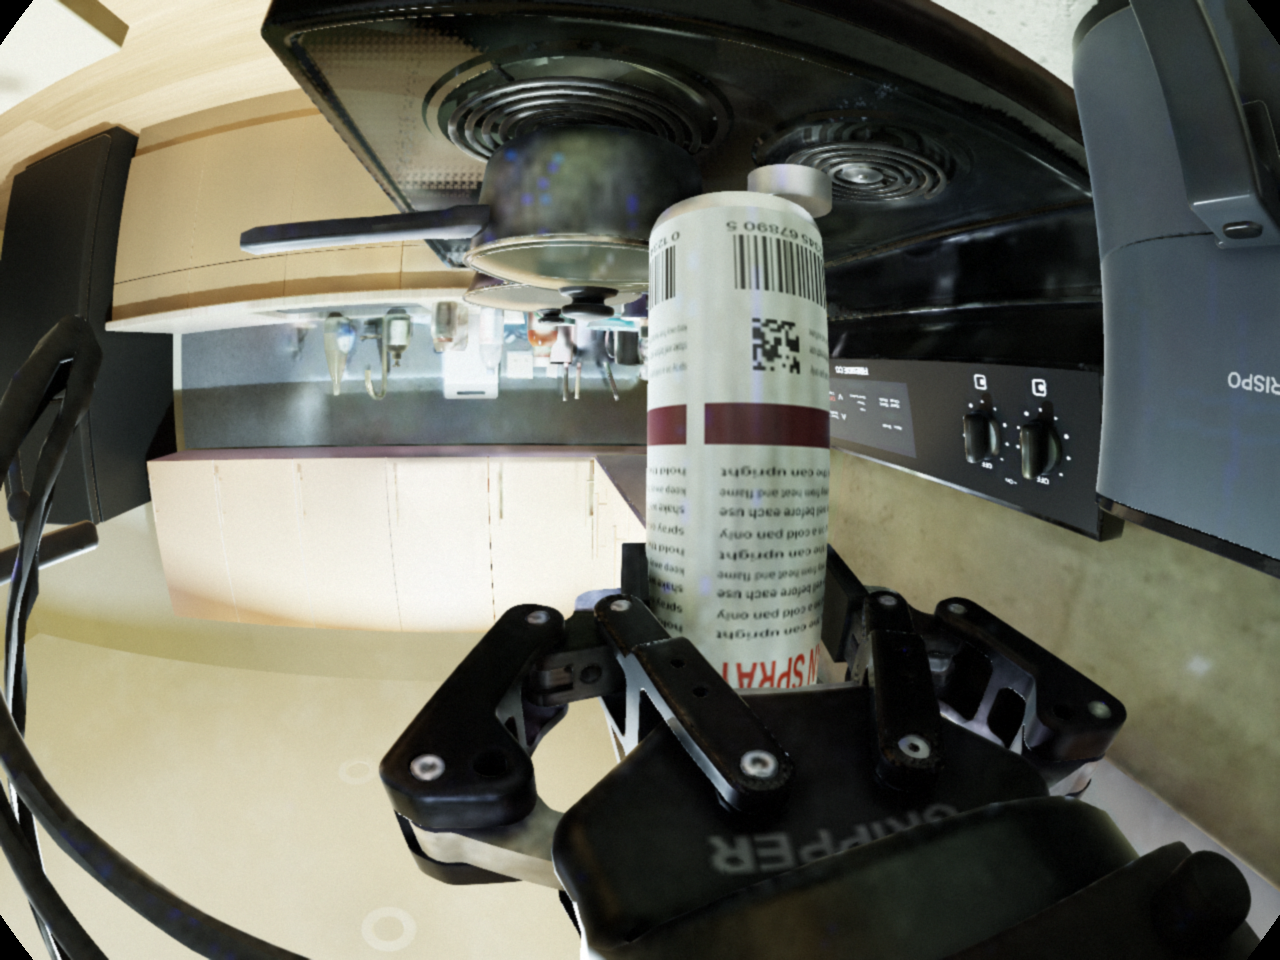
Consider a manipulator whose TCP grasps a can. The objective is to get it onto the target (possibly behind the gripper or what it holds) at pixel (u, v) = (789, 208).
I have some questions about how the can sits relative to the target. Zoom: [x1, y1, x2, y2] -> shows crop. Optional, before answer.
[510, 190, 910, 590]
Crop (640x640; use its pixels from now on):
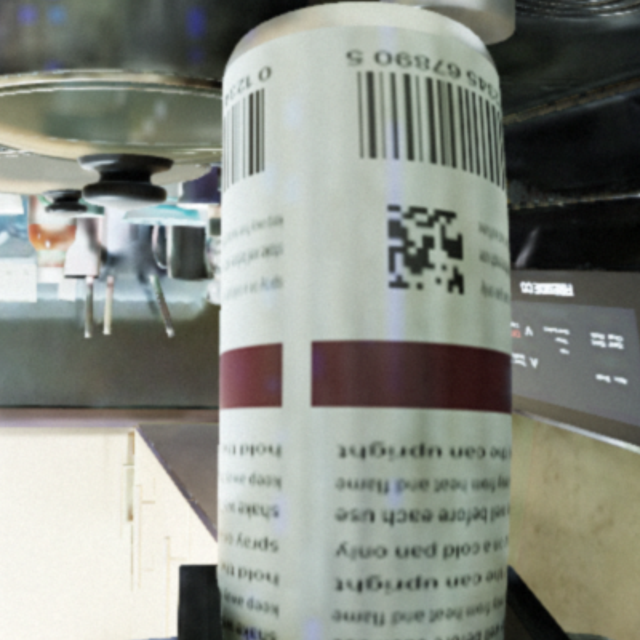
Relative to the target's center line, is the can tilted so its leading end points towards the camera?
No
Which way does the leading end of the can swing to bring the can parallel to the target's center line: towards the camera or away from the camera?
Towards
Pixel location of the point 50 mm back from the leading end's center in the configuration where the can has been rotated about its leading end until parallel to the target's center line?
[351, 312]
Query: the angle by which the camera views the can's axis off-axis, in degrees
64°
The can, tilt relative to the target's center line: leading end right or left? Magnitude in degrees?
Left, 4°
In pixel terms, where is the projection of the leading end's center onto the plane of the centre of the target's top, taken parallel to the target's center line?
[360, 30]
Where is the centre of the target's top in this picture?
[447, 28]
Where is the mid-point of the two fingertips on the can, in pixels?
[343, 600]
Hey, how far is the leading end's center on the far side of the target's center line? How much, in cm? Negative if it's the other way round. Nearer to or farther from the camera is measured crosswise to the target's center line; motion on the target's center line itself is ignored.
0.3
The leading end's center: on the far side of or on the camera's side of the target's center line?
Far side
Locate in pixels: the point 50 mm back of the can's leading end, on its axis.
[365, 310]
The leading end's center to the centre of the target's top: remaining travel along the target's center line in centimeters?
0.6 cm
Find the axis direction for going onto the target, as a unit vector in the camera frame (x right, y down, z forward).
[0.04, -0.98, -0.20]
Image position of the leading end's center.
[360, 60]
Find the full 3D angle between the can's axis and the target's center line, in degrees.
10°
